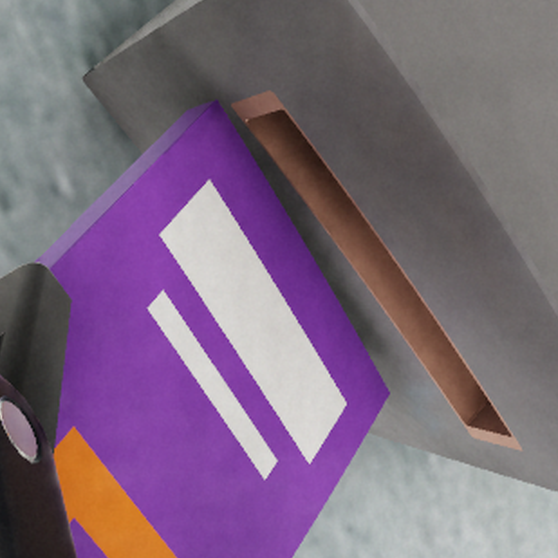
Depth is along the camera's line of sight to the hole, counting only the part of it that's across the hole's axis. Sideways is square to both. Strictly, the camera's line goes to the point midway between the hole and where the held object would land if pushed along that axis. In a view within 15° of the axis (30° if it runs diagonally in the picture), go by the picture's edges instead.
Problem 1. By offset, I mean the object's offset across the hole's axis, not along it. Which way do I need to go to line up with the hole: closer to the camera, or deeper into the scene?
Closer to the camera.

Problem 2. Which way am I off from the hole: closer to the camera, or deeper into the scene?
Deeper into the scene.

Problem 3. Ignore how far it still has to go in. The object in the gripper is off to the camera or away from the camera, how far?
Away from the camera, 9 mm.

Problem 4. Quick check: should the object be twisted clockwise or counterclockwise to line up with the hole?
counterclockwise

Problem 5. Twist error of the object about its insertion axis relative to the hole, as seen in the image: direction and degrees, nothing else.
clockwise 7°

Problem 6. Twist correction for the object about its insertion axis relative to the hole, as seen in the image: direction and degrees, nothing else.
counterclockwise 7°

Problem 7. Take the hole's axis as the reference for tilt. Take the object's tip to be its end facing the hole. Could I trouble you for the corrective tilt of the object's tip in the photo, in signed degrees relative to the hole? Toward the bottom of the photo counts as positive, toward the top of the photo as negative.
+7°

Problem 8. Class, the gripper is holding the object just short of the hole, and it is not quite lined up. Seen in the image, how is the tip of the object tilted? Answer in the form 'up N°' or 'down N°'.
up 7°

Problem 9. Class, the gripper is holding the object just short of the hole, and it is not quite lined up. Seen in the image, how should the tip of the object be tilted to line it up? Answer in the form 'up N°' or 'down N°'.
down 7°

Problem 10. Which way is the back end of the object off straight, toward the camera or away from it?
Toward the camera, by 20°.

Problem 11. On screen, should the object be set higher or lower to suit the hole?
lower

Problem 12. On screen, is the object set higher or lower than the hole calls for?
higher
